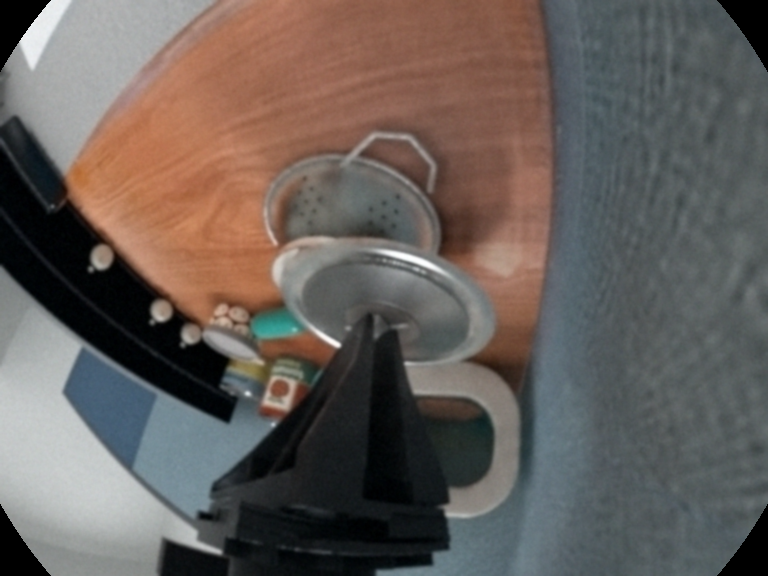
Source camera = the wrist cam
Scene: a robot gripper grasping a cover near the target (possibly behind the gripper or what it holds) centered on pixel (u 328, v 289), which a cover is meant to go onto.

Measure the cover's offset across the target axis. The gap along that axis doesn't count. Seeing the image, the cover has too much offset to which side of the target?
The right

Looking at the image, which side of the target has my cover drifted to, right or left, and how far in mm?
Right, 30 mm

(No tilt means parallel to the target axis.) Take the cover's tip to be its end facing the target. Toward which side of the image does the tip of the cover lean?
Right

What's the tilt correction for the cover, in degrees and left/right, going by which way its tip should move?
2° left
